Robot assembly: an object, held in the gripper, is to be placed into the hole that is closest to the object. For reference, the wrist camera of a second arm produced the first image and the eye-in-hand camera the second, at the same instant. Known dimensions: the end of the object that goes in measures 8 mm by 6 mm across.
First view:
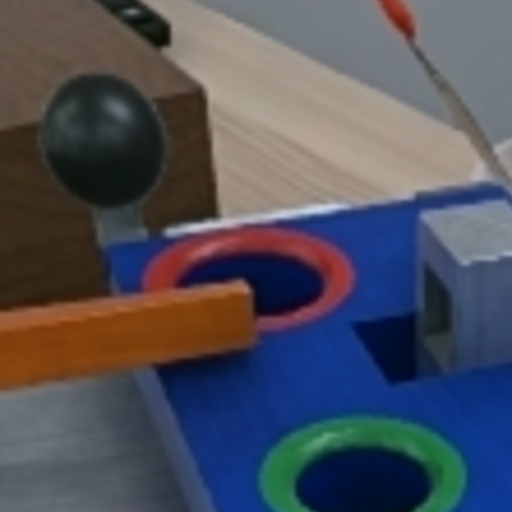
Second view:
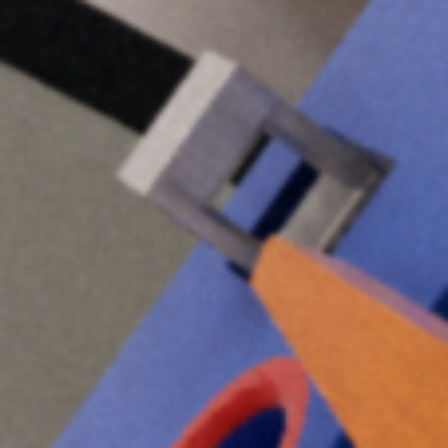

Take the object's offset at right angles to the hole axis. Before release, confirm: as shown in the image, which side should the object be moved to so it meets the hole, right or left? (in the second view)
Right
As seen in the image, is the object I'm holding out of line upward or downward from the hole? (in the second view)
downward
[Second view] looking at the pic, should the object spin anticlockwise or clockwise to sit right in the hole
clockwise
